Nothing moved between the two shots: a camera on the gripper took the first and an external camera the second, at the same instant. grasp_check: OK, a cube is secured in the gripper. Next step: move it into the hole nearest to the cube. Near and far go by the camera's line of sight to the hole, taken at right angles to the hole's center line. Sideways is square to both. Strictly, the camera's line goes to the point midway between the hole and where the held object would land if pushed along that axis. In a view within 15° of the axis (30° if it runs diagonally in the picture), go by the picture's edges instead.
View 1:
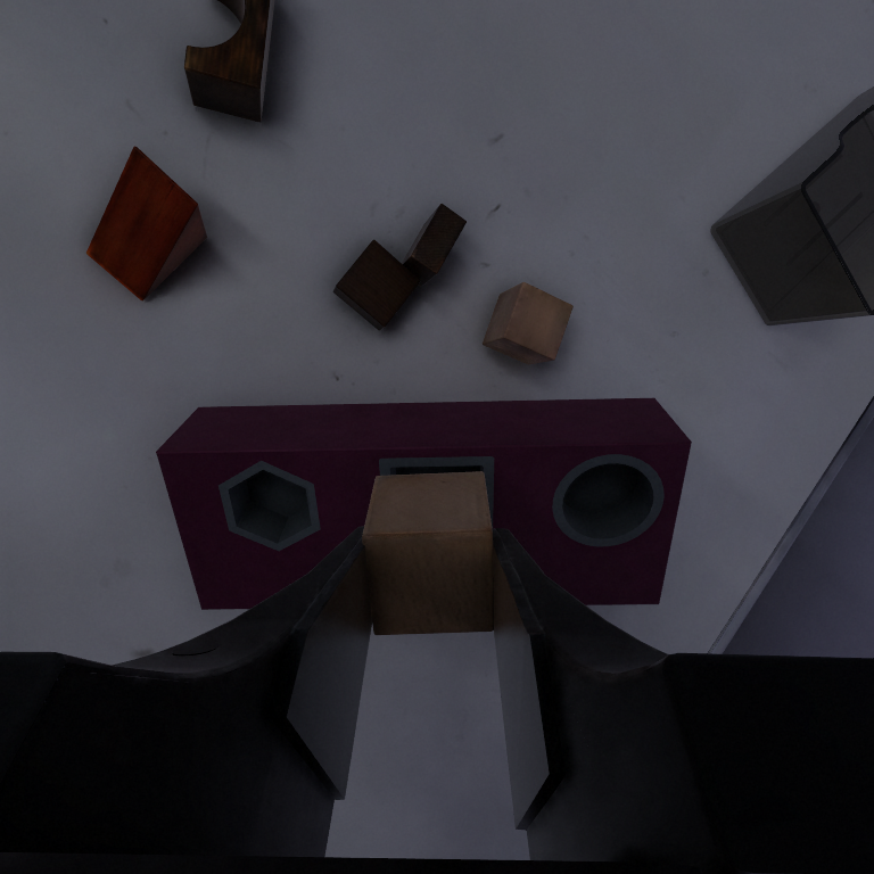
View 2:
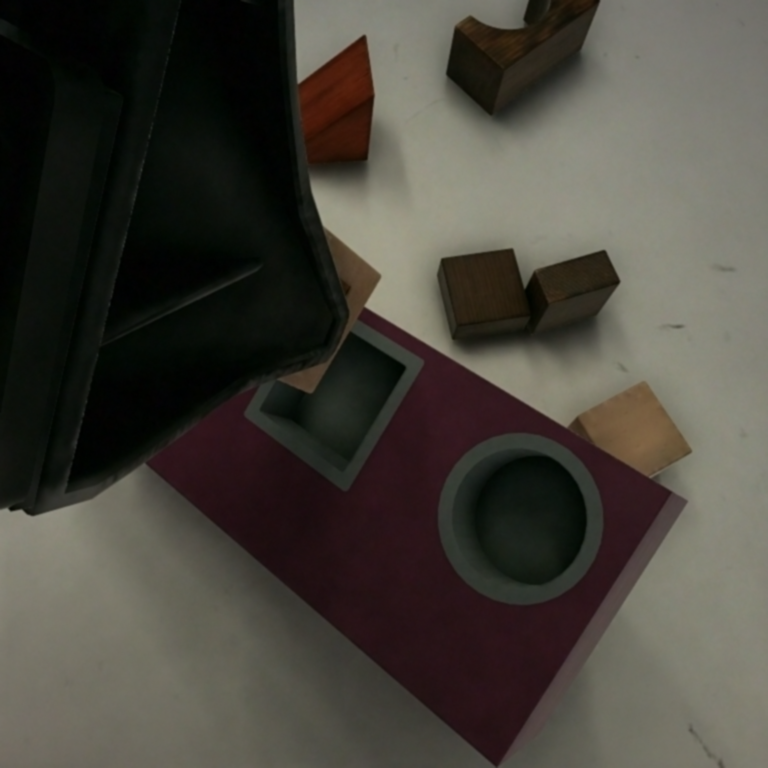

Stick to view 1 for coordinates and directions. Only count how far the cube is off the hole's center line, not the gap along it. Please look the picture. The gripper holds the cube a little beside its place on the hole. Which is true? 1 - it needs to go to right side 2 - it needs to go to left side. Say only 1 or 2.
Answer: 1
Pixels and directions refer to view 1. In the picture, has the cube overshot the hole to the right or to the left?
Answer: It has overshot to the left.
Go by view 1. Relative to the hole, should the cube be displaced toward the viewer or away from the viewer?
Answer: Away from the viewer
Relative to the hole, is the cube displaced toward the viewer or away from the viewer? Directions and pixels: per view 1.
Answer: Toward the viewer
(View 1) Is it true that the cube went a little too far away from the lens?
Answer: No
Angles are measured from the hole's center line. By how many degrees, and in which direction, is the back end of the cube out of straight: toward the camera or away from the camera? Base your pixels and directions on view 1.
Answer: 3°, toward the camera
